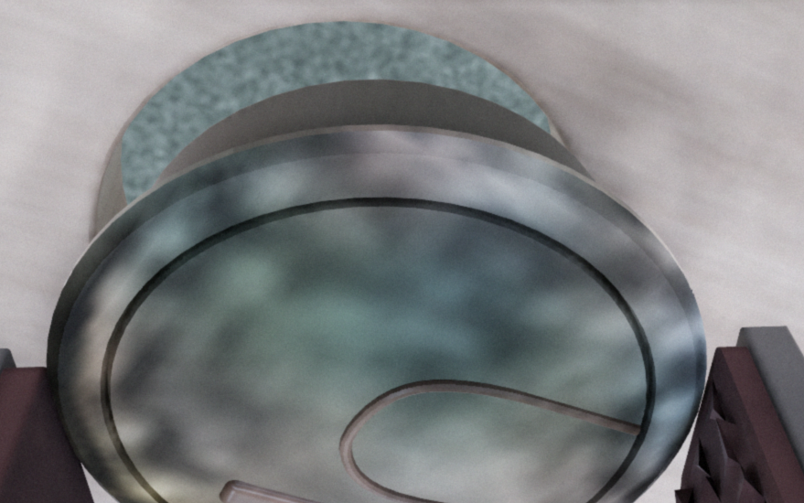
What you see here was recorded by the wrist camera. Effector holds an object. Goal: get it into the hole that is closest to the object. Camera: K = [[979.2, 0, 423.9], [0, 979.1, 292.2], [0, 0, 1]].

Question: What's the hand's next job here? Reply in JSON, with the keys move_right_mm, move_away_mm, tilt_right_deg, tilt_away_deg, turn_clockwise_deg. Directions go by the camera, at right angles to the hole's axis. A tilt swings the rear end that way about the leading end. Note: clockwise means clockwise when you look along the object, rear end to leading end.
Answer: {"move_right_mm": -2.7, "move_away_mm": -0.1, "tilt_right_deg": 4, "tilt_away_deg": -6, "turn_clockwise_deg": 0}
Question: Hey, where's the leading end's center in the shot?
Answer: (378, 295)
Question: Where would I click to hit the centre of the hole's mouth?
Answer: (346, 261)
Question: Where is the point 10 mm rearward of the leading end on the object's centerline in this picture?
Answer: (378, 378)
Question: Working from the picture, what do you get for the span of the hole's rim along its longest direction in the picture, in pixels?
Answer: 494
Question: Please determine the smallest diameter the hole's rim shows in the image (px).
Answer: 414
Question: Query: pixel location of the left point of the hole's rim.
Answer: (96, 280)
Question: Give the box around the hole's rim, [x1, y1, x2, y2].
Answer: [93, 24, 587, 438]
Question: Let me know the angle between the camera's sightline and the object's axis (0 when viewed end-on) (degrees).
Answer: 41
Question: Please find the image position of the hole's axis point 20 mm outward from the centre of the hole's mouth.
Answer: (354, 406)
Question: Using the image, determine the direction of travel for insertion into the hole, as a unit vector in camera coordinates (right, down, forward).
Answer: [-0.10, -0.57, 0.81]
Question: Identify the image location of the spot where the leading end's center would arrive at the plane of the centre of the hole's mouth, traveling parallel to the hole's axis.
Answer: (375, 259)
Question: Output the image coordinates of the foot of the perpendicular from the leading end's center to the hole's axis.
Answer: (348, 297)
